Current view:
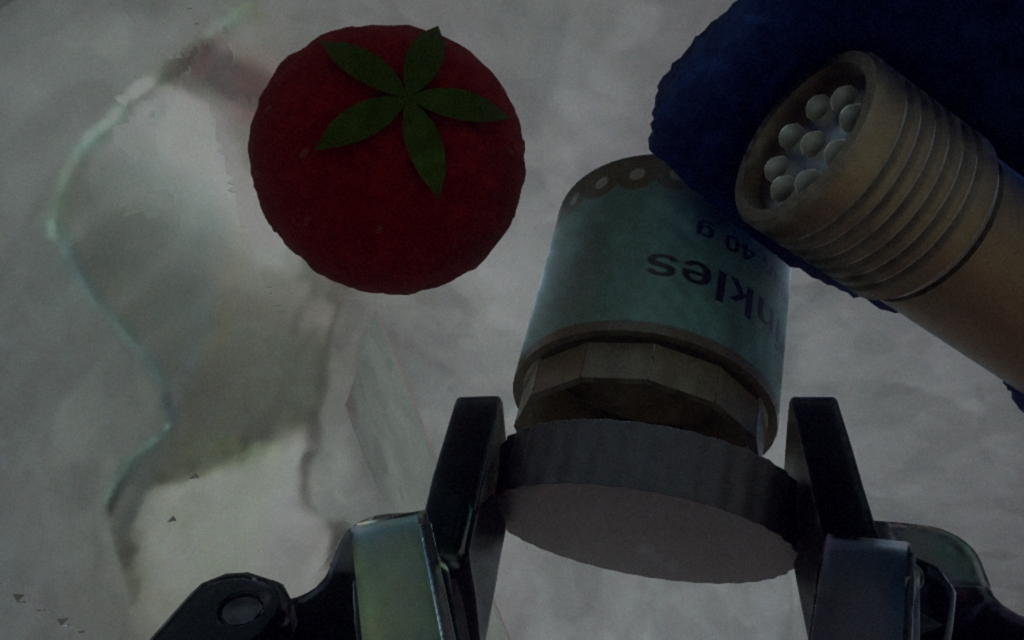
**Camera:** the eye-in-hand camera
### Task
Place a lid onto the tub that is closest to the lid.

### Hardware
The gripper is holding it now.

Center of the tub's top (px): (635, 450)
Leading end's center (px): (647, 479)
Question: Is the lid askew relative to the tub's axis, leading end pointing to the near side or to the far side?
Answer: Near side
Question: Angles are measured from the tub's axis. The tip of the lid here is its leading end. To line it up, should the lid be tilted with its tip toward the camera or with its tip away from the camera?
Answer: Tilt it 10° with its tip away from the camera.
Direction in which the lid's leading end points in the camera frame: [0.20, -0.88, 0.44]
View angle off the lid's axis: 71°
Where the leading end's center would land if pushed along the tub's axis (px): (655, 431)
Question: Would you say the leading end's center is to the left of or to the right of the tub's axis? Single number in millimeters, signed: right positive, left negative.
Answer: 3
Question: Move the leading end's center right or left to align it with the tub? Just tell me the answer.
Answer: Left
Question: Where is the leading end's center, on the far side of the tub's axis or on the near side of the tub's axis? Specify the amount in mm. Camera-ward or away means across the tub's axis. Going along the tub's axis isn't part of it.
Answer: 7 mm to the near side
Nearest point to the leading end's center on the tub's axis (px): (627, 496)
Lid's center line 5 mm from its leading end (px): (643, 509)
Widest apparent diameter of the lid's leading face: 309 px
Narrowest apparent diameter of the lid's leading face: 99 px
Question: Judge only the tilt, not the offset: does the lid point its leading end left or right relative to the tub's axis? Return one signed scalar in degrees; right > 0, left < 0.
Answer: -1
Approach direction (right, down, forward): [0.22, -0.78, 0.59]
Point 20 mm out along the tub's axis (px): (616, 556)
